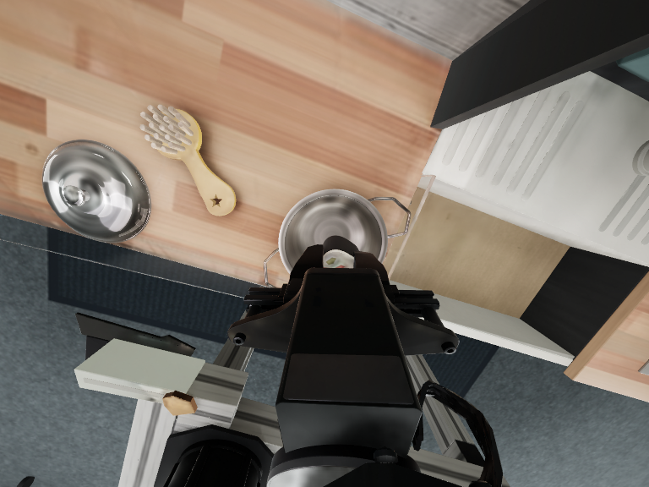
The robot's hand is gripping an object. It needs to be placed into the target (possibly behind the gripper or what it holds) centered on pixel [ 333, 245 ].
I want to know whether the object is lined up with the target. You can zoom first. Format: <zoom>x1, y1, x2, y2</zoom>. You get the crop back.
<zoom>210, 140, 390, 320</zoom>
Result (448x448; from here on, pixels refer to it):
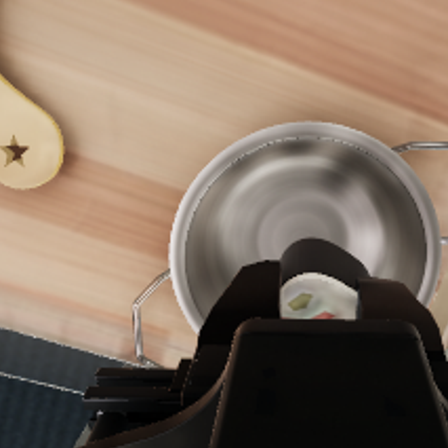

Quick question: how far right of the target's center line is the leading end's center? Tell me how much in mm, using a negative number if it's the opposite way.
0.4

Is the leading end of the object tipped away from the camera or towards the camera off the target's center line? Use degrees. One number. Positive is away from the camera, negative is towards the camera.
-12

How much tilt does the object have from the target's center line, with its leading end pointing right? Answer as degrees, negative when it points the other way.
7

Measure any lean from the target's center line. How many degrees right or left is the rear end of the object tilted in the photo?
7° left.

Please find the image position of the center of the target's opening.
(306, 263)

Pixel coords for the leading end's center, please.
(313, 286)

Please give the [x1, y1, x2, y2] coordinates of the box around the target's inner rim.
[184, 139, 427, 372]

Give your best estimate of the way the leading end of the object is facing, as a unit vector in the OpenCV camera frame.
[0.05, -0.50, 0.86]

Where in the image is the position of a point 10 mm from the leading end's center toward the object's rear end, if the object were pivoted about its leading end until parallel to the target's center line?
(316, 298)

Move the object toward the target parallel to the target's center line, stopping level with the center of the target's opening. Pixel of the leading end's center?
(308, 264)

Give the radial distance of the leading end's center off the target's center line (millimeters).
0.5 mm
